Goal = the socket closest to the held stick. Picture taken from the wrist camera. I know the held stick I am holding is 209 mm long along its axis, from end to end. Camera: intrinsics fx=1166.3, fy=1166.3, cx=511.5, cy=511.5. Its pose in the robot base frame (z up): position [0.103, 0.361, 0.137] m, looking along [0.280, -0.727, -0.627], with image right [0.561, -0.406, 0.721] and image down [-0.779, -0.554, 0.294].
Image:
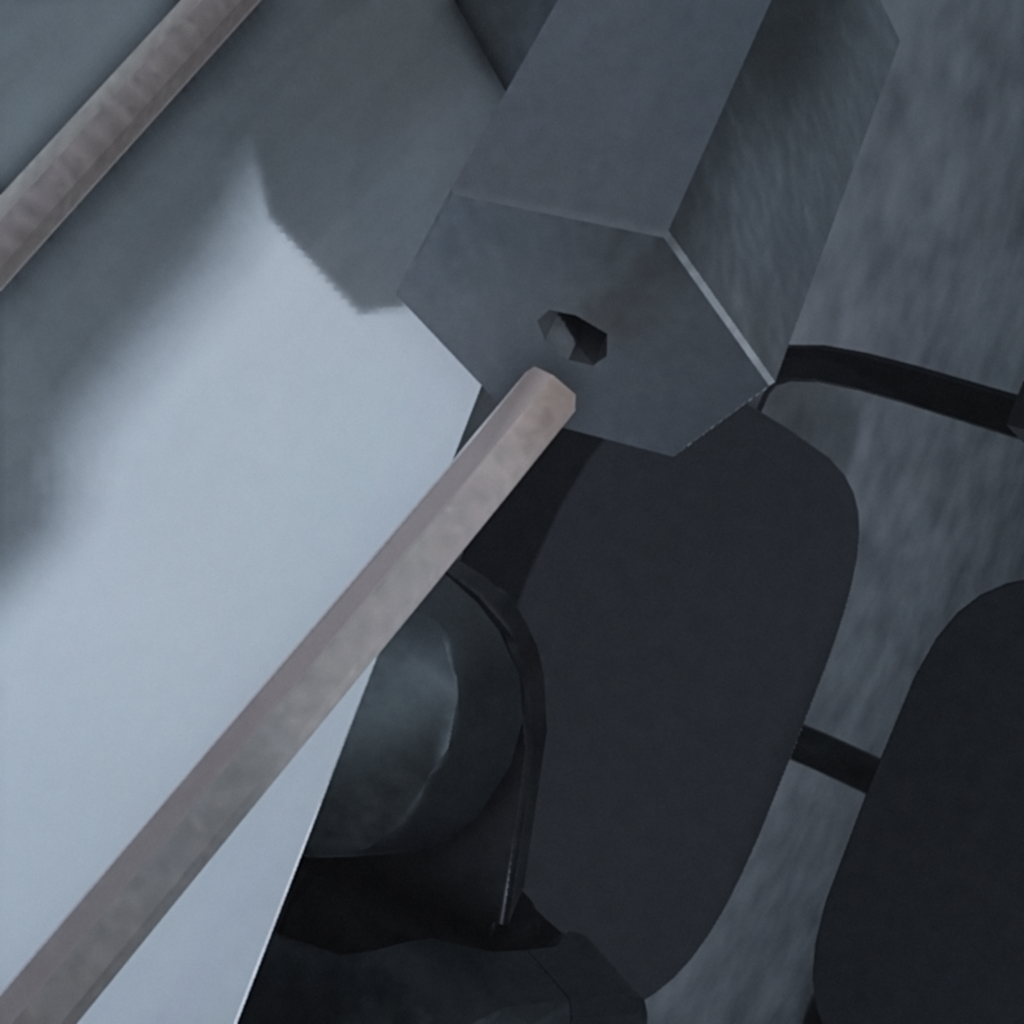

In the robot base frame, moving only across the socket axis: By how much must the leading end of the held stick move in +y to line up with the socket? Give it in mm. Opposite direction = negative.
0.7
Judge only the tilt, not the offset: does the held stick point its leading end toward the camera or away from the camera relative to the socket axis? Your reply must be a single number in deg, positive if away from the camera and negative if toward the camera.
-3
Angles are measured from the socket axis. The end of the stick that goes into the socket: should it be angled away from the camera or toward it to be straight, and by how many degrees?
Away from the camera, 3°
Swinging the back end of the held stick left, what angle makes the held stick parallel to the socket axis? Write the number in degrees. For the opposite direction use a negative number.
-13
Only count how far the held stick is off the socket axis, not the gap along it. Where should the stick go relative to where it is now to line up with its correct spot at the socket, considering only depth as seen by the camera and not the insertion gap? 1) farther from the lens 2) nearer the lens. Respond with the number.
2
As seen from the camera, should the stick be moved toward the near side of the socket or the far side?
near
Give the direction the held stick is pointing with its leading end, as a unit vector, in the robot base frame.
[1.00, -0.10, -0.02]
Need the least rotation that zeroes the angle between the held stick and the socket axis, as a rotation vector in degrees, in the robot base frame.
[1, 12, 5]
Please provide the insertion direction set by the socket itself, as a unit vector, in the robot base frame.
[0.97, 0.00, -0.23]
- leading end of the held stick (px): (551,390)
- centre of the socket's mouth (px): (573,338)
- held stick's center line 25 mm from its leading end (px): (406,565)
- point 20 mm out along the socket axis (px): (502,489)
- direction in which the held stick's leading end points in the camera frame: [0.58, -0.73, 0.36]
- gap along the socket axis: 6.7 mm
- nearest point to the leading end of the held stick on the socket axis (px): (551,386)
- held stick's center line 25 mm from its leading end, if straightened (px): (457,591)
